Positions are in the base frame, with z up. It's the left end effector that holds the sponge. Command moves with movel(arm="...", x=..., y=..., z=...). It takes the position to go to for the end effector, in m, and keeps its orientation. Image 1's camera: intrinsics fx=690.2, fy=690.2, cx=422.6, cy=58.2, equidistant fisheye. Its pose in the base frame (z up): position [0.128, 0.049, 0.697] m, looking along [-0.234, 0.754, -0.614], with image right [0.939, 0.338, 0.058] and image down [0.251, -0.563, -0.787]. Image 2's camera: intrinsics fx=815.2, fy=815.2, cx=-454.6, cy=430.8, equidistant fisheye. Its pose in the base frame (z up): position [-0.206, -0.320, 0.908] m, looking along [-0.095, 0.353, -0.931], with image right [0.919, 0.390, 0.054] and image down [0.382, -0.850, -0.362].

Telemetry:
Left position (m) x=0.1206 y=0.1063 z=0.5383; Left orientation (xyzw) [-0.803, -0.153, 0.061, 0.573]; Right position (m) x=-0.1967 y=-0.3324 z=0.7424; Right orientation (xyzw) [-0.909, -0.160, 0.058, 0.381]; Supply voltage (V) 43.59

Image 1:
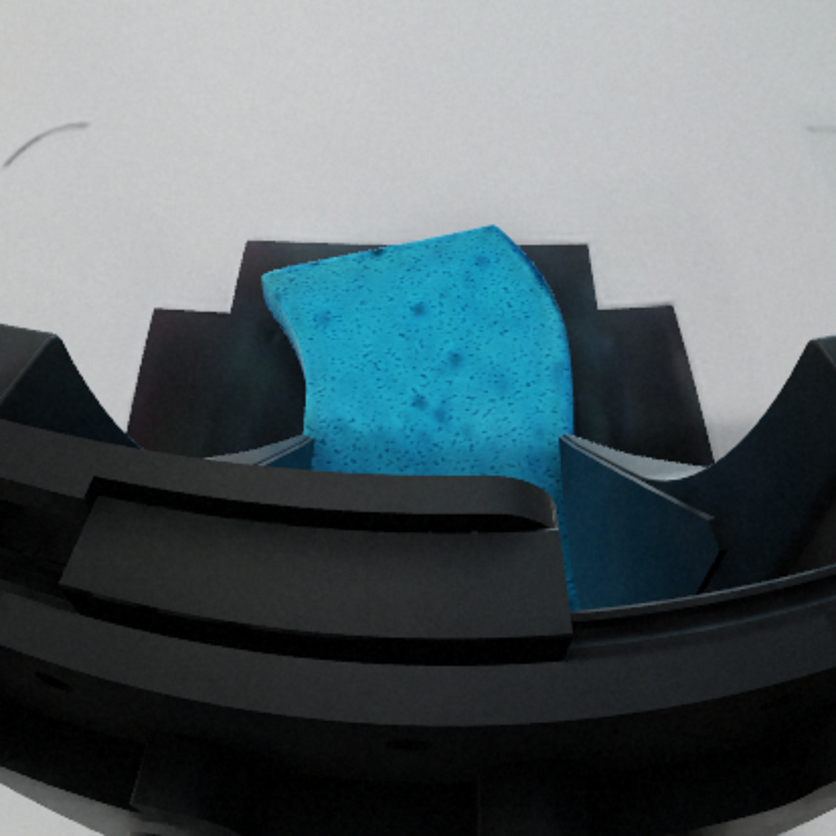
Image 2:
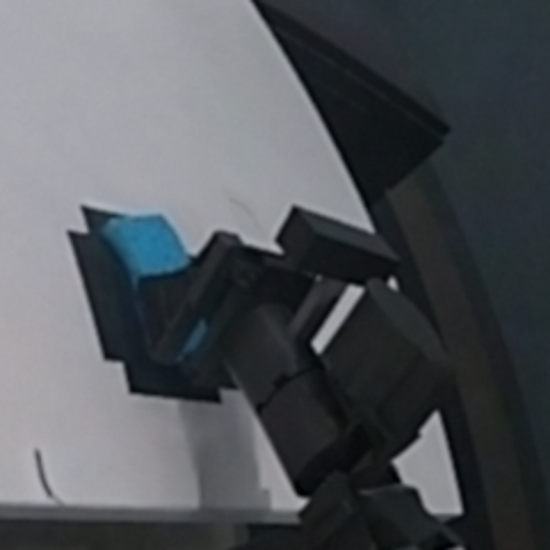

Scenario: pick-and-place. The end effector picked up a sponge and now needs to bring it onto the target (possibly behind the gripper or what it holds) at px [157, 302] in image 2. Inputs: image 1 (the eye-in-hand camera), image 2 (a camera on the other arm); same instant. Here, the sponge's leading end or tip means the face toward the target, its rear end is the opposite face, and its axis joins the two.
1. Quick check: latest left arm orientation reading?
[-0.803, -0.153, 0.061, 0.573]
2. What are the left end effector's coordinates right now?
x=0.1206 y=0.1063 z=0.5383
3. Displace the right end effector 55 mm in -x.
movel(arm="right", x=-0.2517, y=-0.3324, z=0.7424)
